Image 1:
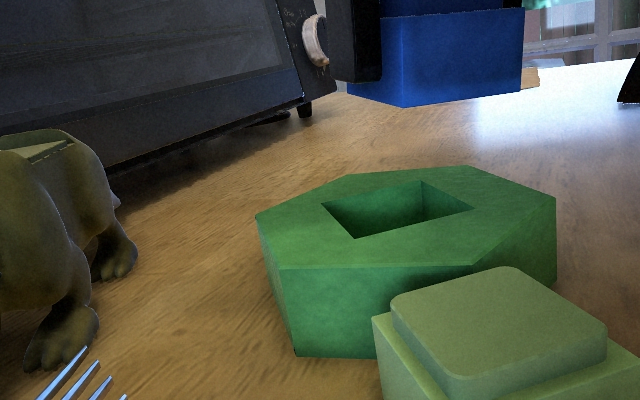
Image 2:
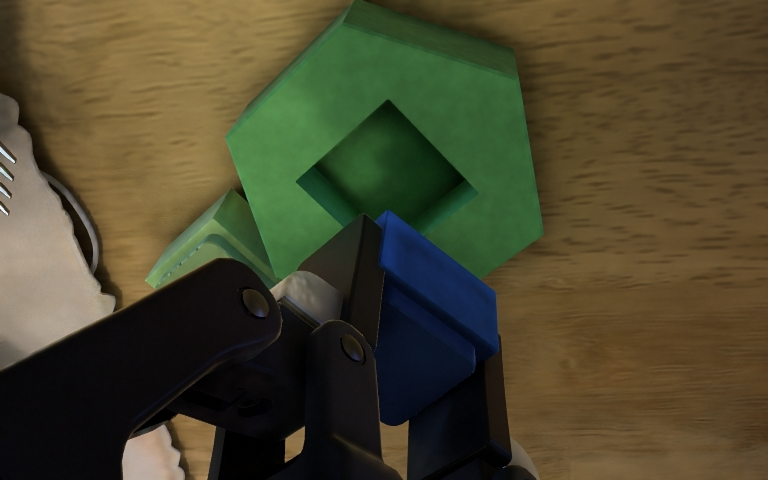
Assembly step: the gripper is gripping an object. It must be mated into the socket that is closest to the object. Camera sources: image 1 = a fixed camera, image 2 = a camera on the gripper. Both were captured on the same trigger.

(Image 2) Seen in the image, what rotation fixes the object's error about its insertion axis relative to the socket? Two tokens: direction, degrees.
clockwise 5
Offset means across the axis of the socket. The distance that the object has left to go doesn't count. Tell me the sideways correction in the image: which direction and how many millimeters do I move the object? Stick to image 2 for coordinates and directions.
Left, 6.4 mm
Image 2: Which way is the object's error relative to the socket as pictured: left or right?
Right
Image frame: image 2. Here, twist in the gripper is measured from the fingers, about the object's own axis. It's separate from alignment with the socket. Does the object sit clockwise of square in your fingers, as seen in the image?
No
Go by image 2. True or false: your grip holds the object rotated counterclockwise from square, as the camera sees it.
True
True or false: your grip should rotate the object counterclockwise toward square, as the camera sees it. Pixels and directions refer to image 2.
False
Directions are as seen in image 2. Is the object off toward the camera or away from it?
away
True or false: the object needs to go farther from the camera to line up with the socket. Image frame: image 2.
False
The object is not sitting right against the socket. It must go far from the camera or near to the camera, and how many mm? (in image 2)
Near to the camera, by 10.9 mm.
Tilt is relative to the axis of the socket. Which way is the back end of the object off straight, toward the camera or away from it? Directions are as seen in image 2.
Away from the camera, by 5°.
